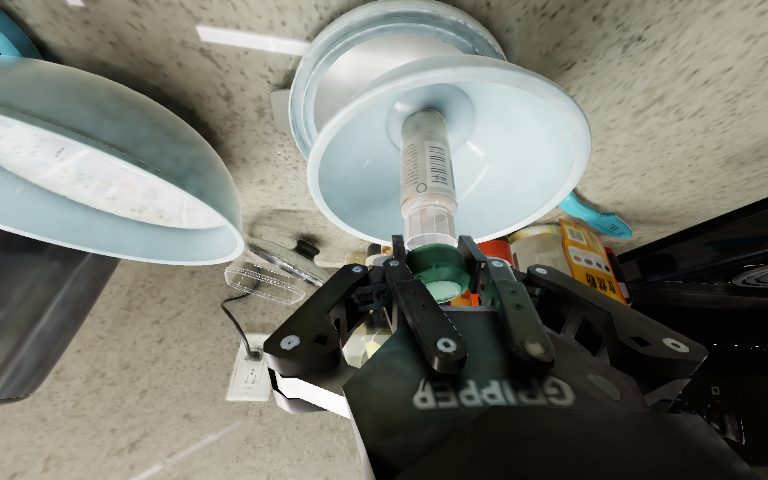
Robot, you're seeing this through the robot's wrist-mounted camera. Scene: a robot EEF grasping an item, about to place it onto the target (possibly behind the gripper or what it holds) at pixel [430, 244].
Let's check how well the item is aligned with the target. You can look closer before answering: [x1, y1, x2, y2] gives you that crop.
[390, 200, 490, 300]
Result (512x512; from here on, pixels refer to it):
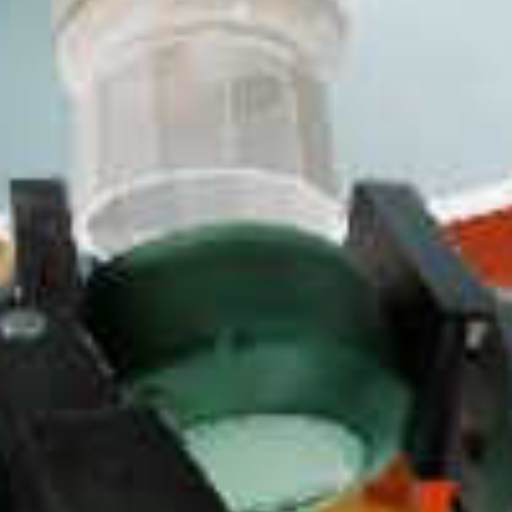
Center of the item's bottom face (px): (210, 316)
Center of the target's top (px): (206, 228)
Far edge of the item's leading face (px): (220, 399)
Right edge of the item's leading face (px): (369, 292)
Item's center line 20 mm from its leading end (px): (242, 455)
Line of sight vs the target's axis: 65°
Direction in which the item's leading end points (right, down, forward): [-0.06, -0.75, 0.66]
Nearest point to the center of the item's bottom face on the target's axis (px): (211, 317)
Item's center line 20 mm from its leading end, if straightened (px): (219, 473)
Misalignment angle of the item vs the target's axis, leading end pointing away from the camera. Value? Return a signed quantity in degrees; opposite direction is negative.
+14
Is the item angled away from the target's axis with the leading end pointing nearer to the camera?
No
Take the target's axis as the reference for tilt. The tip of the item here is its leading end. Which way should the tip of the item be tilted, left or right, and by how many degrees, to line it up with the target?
Right, 8 degrees
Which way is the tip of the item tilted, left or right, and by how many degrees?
Left, 8 degrees
